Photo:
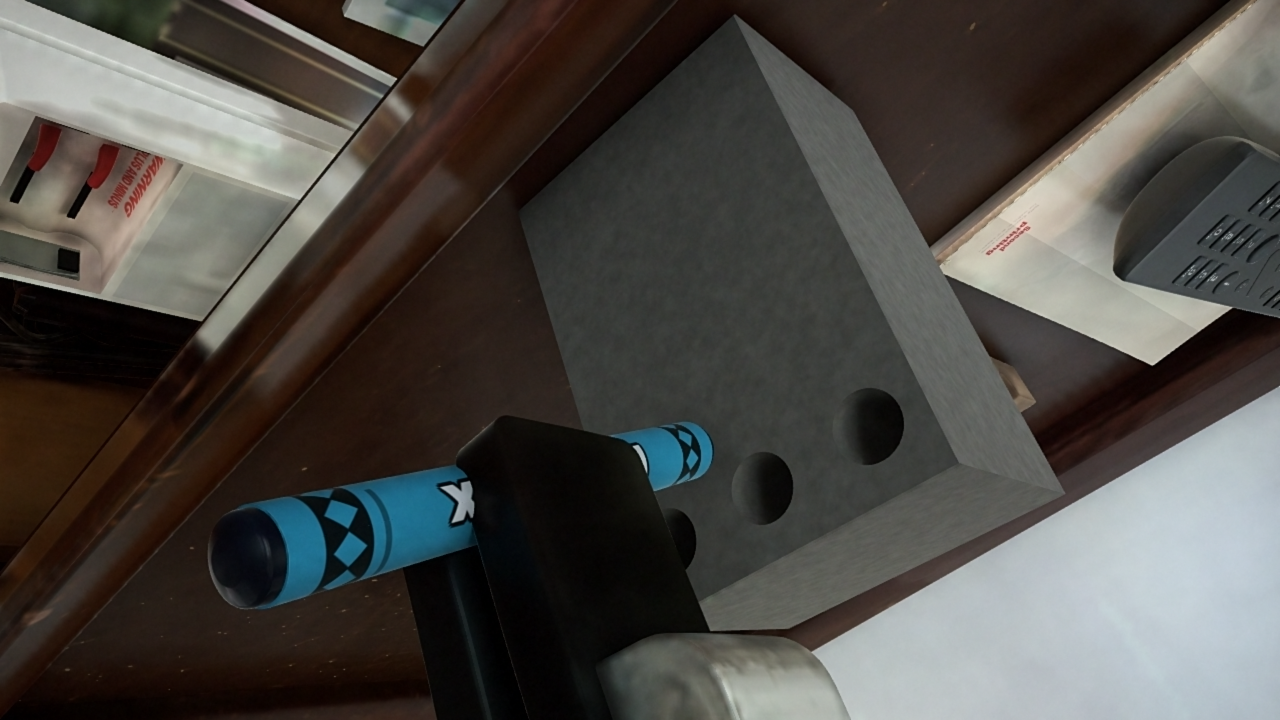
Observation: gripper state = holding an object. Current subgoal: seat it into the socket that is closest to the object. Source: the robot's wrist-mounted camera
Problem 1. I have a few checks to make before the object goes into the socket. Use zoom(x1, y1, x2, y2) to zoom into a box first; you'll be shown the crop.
zoom(630, 360, 890, 620)
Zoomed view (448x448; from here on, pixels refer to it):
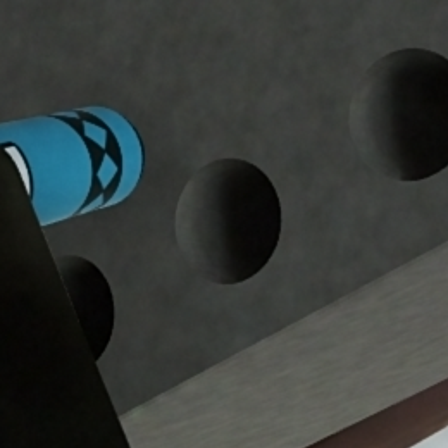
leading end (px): [114, 152]
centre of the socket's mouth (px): [226, 220]
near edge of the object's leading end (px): [152, 157]
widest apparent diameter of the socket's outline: 126 px
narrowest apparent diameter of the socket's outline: 106 px
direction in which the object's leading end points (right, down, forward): [0.52, -0.04, 0.86]
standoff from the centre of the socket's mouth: 17.8 mm
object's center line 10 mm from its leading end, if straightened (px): [39, 136]
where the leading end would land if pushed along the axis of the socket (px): [229, 176]

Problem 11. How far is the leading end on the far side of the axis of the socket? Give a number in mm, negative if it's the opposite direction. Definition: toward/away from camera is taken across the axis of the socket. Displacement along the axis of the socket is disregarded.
0.6

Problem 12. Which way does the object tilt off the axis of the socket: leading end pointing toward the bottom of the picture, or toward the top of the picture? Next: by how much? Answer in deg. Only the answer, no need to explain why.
12° up

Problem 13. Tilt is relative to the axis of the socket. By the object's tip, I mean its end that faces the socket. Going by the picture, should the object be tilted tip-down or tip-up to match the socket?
tip-down

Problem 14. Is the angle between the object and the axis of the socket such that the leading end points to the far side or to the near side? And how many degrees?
11° to the far side

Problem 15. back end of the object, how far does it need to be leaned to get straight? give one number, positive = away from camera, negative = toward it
+11°
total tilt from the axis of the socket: 16°
